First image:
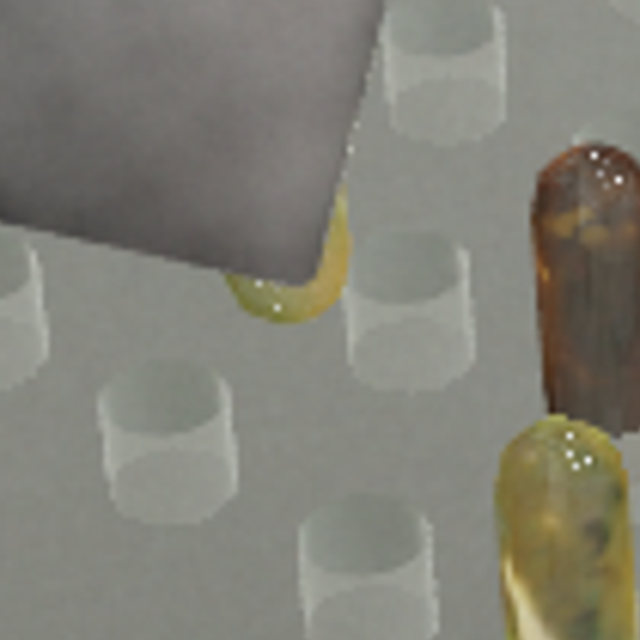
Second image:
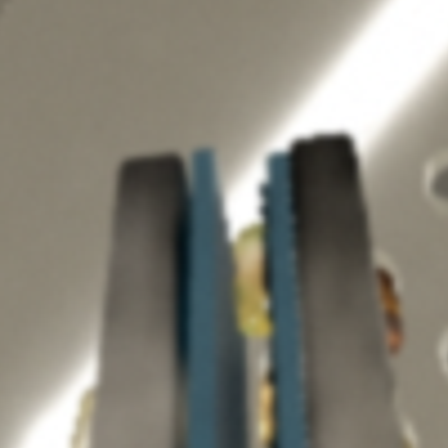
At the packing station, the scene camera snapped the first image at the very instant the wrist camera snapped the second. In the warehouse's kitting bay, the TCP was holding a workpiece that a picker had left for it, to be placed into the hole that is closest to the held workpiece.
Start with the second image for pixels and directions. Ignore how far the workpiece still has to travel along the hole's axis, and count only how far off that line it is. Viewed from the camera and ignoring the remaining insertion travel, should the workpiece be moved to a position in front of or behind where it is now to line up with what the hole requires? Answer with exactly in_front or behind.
behind
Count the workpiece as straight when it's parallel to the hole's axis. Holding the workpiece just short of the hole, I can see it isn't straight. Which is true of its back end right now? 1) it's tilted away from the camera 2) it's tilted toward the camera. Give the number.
2
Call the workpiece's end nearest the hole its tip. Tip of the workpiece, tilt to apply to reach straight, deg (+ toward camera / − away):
2°
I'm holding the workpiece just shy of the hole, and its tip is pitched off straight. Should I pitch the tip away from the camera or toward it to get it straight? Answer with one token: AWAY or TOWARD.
TOWARD
